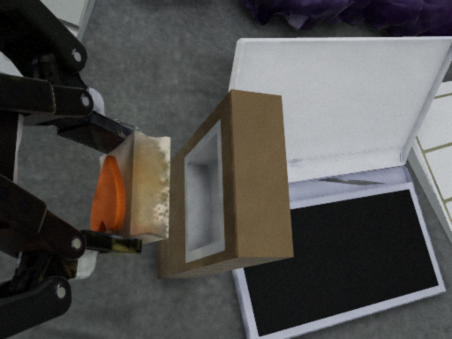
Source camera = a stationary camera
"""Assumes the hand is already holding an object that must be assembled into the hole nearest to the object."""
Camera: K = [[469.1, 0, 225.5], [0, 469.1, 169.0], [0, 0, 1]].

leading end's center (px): (148, 196)
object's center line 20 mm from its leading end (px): (109, 191)
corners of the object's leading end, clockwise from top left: (131, 162), (171, 136), (169, 238), (127, 248)
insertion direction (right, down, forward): [0.94, 0.06, 0.34]
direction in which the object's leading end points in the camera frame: [0.84, 0.14, 0.53]
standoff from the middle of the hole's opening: 28 mm
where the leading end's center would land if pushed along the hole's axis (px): (202, 198)
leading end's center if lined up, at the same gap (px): (147, 194)
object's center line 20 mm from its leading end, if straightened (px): (107, 194)

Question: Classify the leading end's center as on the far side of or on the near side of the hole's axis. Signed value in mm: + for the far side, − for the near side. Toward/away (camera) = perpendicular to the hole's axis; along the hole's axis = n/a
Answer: -1

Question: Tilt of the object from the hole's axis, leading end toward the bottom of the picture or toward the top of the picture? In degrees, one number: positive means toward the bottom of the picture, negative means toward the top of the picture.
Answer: 4

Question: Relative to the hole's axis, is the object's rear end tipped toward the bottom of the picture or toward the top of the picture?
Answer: up

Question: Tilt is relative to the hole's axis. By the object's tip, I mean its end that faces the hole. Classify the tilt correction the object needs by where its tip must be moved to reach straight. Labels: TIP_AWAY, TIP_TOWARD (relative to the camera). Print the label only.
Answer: TIP_TOWARD

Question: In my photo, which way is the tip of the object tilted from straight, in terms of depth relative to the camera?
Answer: Away from the camera

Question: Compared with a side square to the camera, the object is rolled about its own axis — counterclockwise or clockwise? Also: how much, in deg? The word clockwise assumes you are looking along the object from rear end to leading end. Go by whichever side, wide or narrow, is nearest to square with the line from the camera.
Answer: counterclockwise, 13°
